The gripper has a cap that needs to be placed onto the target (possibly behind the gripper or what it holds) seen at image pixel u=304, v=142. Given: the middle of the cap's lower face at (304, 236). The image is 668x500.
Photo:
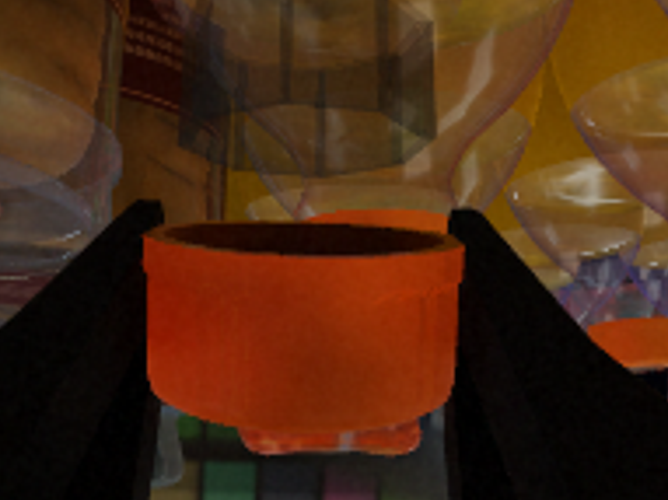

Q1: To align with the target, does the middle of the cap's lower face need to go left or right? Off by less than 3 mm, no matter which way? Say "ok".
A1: ok

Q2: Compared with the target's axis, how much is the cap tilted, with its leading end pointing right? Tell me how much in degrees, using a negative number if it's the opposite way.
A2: 1.0

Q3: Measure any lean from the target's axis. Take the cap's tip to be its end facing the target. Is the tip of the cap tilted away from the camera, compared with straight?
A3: No

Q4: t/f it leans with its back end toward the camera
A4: false
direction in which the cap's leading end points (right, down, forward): [0.03, -0.99, 0.13]
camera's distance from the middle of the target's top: 11.0 cm
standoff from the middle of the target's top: 9.6 mm
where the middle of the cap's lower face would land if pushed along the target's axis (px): (305, 143)
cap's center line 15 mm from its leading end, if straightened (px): (303, 388)
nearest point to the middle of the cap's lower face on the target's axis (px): (303, 236)
